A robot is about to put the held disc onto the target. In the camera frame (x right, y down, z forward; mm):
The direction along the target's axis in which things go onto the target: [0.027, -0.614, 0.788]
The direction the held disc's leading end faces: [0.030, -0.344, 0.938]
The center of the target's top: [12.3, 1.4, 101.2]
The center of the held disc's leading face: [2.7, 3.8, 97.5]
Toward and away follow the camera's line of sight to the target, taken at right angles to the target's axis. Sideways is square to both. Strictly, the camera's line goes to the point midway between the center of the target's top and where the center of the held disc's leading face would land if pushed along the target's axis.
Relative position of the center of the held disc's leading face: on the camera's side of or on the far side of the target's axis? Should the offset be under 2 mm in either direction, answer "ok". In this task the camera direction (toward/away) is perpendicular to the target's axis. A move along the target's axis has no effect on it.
ok
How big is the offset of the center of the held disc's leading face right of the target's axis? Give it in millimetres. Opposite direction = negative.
-9.5
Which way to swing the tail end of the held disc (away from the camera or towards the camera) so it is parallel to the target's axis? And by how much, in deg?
Away, 18°
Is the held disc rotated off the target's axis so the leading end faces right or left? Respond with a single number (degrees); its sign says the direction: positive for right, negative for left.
-1
